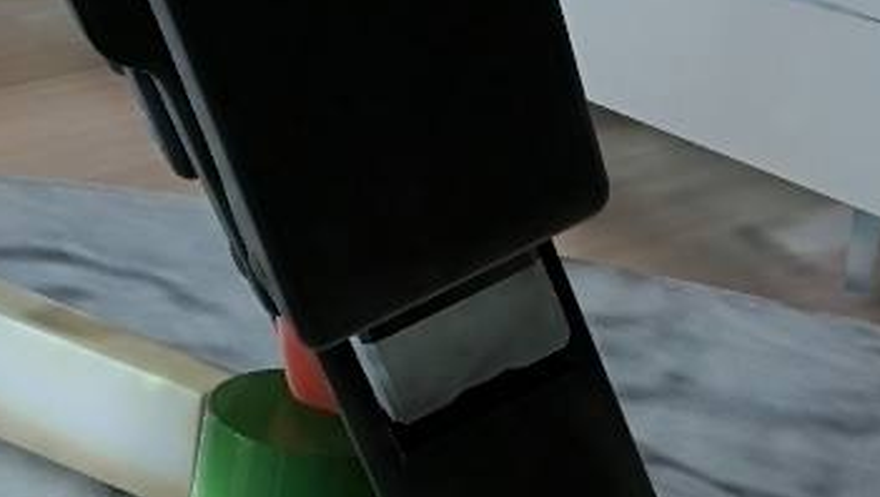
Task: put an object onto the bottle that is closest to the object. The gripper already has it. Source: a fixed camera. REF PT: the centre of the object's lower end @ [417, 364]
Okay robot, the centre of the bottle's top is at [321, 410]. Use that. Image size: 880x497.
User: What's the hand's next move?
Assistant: Tilt the object's top 15° right and 2° to the far side, pivoting on its leading end. Move the object 7.9 mm left and 3.9 mm to the near side. Then guide it straight on.
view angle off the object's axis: 67°
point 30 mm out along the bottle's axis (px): [359, 88]
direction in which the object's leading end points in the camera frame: [0.14, 0.91, 0.39]
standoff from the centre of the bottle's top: 3.9 mm
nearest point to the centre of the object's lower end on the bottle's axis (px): [326, 369]
